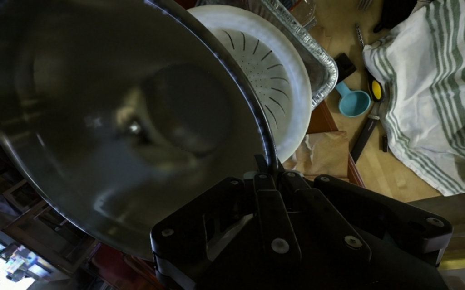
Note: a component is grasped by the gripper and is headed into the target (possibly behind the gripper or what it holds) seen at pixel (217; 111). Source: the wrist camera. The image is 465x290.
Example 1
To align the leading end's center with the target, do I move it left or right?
Right

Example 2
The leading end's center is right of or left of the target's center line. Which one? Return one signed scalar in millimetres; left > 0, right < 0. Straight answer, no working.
33.7

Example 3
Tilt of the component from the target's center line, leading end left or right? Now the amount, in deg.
0°

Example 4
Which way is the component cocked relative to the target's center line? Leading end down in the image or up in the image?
Down

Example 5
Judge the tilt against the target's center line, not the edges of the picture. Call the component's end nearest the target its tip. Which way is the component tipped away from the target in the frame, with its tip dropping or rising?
dropping

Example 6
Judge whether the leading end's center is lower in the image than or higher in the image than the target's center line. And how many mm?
Higher, 8.8 mm

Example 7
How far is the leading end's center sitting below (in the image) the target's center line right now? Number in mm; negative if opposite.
-8.8

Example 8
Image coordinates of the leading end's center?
(187, 112)

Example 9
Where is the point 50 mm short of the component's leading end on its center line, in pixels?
(170, 125)

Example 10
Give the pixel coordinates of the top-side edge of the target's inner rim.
(213, 13)

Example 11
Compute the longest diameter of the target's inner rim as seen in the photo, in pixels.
171 px

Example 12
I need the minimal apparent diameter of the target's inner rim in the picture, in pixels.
151 px

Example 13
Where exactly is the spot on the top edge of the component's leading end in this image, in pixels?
(183, 61)

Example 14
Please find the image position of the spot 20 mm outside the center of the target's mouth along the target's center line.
(213, 117)

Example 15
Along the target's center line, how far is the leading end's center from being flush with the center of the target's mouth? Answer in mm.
Can't tell exactly from this far: roughly 16 to 49 mm. A closer look would help.

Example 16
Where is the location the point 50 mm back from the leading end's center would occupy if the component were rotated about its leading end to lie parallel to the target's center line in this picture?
(170, 128)

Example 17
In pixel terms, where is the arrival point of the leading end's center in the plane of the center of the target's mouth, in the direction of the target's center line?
(196, 104)
